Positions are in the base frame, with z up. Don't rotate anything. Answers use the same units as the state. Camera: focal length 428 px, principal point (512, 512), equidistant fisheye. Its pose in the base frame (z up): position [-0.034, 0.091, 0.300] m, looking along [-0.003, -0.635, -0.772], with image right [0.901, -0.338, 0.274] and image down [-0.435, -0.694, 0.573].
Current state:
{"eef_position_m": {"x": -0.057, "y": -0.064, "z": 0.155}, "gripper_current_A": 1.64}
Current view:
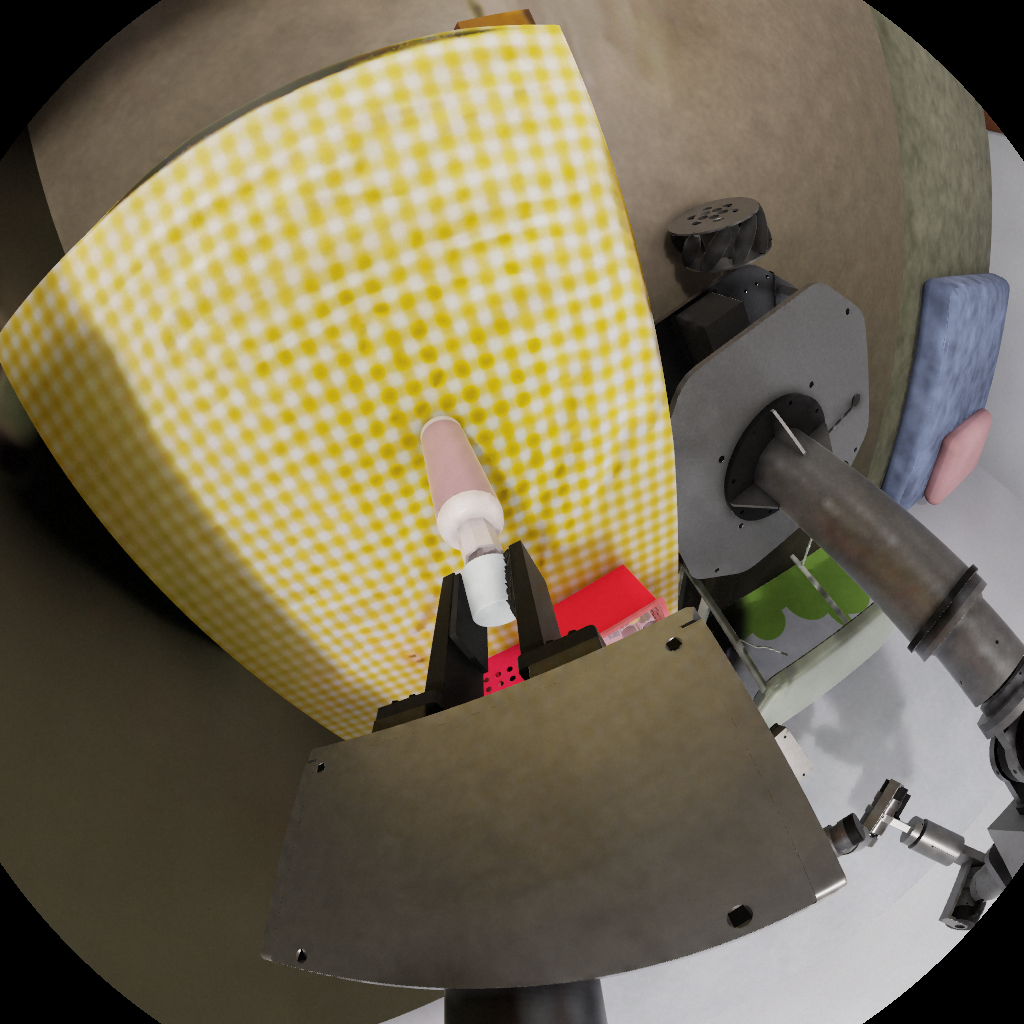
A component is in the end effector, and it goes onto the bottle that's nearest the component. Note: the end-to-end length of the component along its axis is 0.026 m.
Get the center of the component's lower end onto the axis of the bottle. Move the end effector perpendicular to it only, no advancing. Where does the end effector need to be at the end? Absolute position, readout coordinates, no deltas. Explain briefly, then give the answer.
Now at {"x": -0.057, "y": -0.064, "z": 0.155}
Move by {"x": 0.001, "y": 0.002, "z": 0.000}
x: -0.057 + 0.001 = -0.056
y: -0.064 + 0.002 = -0.062
z: 0.155 + 0.000 = 0.155
Answer: {"x": -0.056, "y": -0.062, "z": 0.155}
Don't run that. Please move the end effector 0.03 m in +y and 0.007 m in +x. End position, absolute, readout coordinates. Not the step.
{"x": -0.050, "y": -0.034, "z": 0.155}
